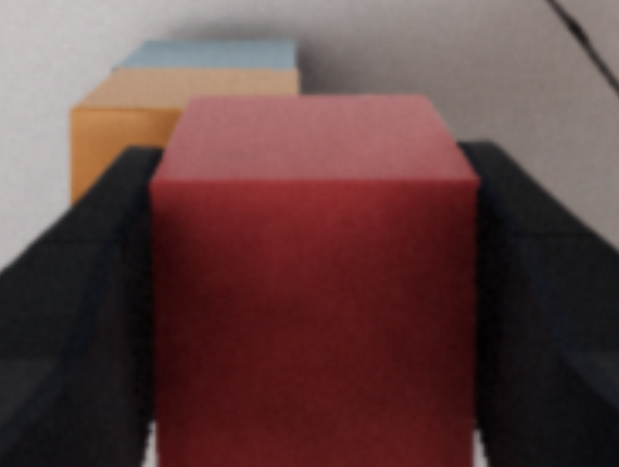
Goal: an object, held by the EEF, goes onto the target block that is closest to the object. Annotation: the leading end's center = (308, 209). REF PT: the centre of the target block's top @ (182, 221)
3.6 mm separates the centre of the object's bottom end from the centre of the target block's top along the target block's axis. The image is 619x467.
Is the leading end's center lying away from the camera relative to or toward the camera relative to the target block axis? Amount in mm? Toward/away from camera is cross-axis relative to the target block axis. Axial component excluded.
toward, 7.6 mm

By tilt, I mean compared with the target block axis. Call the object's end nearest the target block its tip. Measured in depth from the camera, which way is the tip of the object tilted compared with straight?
Toward the camera

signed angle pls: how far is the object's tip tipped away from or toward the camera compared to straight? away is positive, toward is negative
-3°

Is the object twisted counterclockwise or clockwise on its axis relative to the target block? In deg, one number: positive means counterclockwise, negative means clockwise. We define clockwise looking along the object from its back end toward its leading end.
+1

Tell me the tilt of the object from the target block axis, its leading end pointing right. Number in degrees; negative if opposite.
-1
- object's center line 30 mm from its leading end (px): (313, 298)
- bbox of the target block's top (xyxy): [66, 106, 299, 334]
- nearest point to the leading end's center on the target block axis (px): (179, 229)
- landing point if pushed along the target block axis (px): (308, 202)
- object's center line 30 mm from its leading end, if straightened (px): (309, 288)
